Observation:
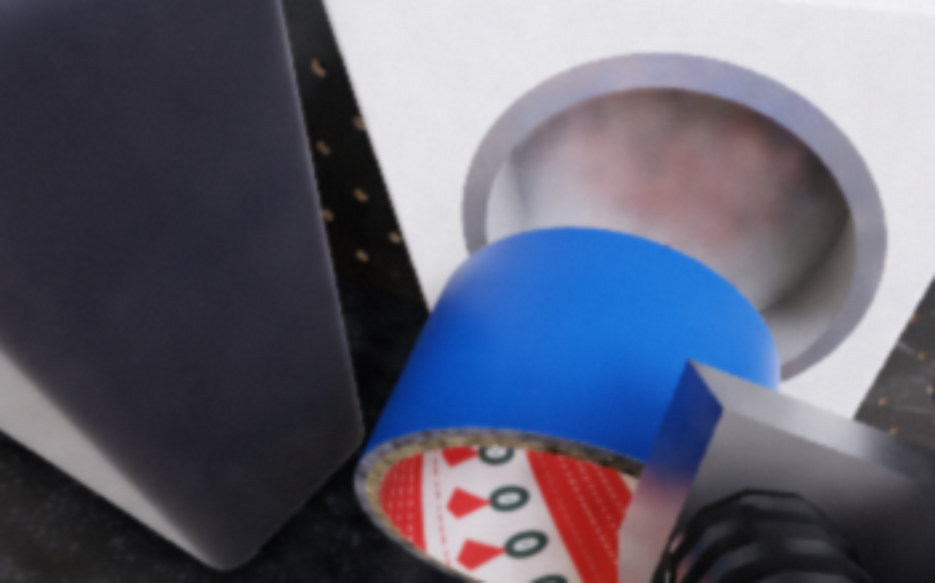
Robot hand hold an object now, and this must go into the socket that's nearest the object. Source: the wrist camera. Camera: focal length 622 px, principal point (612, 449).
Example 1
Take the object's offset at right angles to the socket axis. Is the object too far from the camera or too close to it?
Too far from the camera, by 18.6 mm.

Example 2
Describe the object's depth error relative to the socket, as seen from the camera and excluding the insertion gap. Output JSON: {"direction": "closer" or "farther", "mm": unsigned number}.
{"direction": "farther", "mm": 18.6}

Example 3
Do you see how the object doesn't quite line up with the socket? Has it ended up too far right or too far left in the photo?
It's ended up too far left.

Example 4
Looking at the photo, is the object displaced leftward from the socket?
Yes
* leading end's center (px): (604, 370)
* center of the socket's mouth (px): (662, 273)
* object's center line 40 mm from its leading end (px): (566, 514)
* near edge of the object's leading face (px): (631, 232)
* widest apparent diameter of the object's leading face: 351 px
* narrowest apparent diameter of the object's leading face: 227 px
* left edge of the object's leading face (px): (437, 330)
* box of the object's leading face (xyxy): [437, 225, 779, 463]
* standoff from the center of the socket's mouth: 17.3 mm
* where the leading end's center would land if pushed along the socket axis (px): (617, 319)
